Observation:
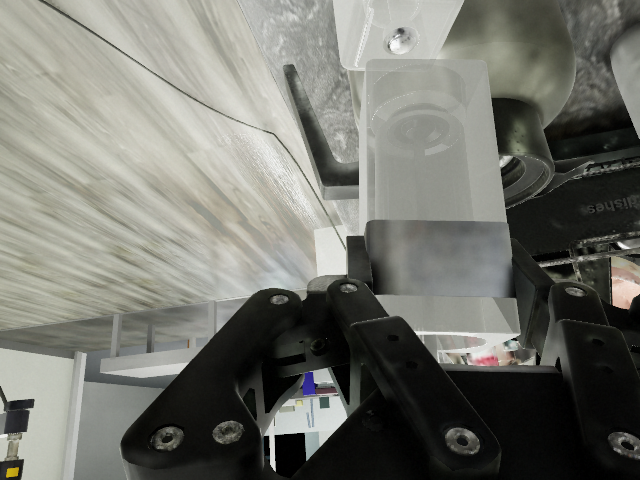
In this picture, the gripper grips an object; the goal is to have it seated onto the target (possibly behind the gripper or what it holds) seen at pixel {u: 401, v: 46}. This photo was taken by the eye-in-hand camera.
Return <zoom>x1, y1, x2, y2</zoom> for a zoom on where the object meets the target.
<zoom>360, 0, 540, 180</zoom>
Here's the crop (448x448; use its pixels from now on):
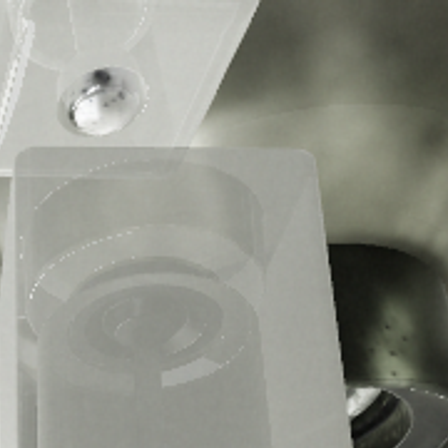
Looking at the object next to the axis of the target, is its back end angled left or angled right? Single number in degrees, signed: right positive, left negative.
-6
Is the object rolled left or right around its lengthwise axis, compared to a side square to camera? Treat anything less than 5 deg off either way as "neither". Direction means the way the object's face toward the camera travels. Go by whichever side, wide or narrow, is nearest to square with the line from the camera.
right
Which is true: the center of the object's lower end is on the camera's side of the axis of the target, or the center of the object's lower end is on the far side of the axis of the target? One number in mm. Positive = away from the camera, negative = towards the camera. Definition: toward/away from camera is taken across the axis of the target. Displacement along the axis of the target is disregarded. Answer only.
4
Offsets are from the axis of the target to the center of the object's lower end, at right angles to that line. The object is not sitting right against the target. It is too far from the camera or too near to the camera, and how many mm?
Too far from the camera, by 4 mm.
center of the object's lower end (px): (140, 242)
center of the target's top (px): (104, 116)
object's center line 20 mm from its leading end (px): (145, 340)
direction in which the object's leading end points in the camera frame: [0.03, -0.93, 0.36]
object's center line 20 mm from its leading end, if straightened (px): (158, 339)
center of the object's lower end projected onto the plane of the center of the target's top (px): (118, 130)
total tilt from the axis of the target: 6 deg
